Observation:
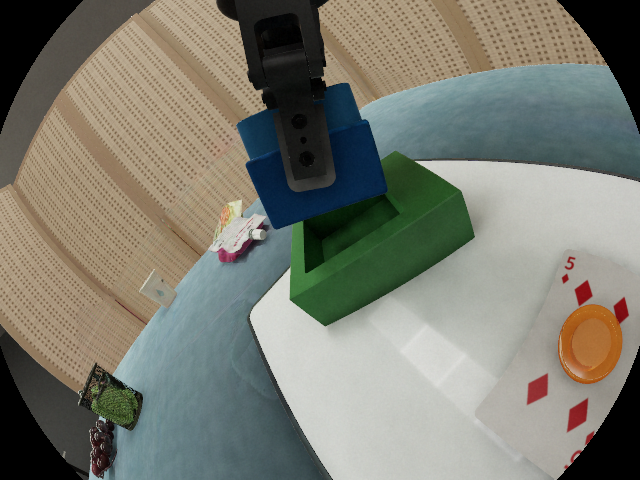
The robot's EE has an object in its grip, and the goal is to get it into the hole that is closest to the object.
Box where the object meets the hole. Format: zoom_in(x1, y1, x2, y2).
zoom_in(240, 100, 450, 310)
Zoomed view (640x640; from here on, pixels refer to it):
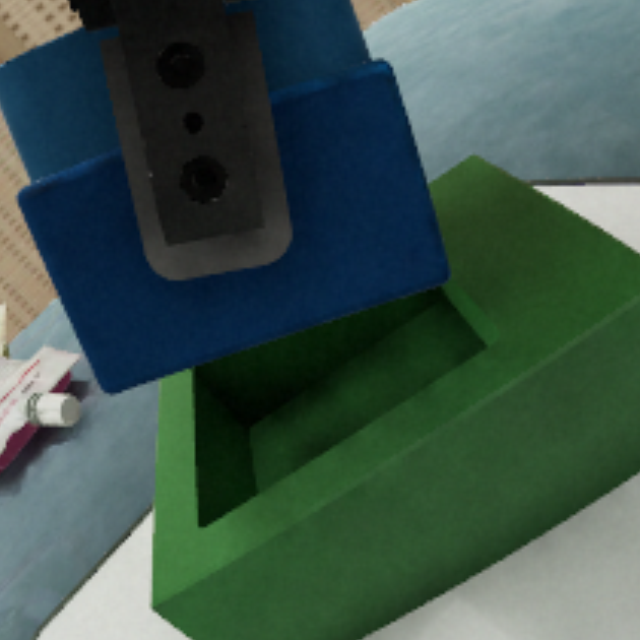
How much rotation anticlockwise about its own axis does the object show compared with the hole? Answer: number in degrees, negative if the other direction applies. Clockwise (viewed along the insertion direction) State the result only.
0
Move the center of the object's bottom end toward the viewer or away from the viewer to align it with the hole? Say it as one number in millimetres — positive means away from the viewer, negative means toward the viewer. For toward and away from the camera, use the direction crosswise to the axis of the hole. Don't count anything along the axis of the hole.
-0.2
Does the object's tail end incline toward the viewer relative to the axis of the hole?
No
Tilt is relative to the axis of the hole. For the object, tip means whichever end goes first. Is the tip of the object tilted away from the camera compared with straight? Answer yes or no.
no
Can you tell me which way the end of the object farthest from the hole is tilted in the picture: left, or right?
Right
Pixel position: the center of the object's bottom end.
(267, 291)
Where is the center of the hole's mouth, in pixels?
(315, 354)
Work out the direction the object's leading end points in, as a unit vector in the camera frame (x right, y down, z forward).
[0.33, 0.84, 0.43]
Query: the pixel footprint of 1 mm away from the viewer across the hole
2.1
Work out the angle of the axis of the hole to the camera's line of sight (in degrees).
63°
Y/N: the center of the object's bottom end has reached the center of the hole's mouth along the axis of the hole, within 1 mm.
No
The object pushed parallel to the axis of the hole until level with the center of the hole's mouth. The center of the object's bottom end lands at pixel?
(315, 352)
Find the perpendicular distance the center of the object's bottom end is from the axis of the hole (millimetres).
0.3 mm
